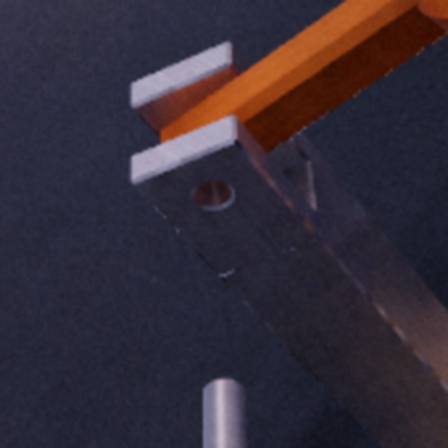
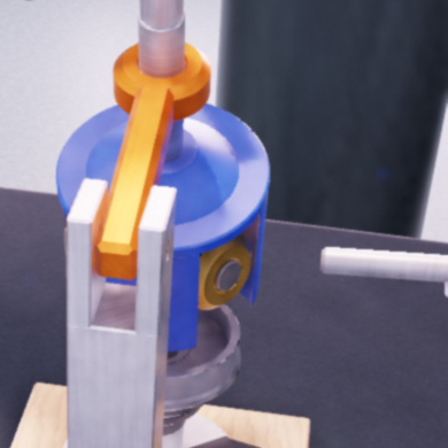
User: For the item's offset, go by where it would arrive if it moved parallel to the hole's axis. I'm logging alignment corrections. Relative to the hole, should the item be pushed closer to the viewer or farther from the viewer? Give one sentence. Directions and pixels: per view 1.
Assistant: It should be pushed farther from the viewer.
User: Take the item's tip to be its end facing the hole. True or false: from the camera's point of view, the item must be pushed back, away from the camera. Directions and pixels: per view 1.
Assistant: True
